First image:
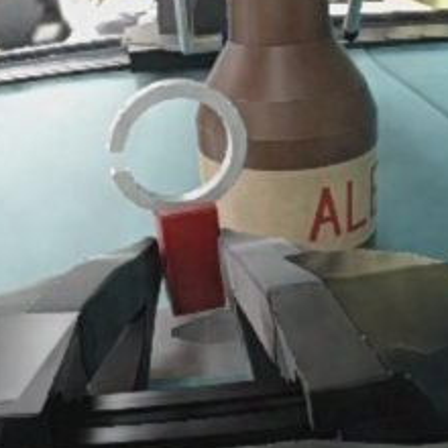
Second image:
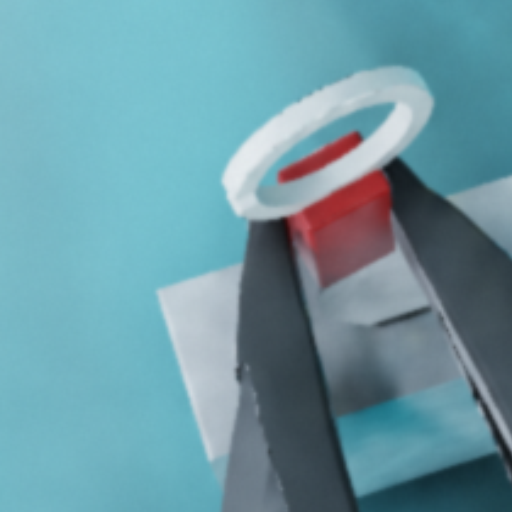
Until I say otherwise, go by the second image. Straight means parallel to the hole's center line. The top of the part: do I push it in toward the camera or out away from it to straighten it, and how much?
Out away from the camera, 1.5 degrees
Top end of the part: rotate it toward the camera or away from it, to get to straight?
Away
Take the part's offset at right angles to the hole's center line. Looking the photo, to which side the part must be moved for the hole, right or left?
Right
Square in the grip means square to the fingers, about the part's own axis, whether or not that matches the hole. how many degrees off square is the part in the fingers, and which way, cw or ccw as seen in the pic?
9.5° ccw
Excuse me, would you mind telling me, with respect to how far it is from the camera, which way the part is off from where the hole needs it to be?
Too far from the camera
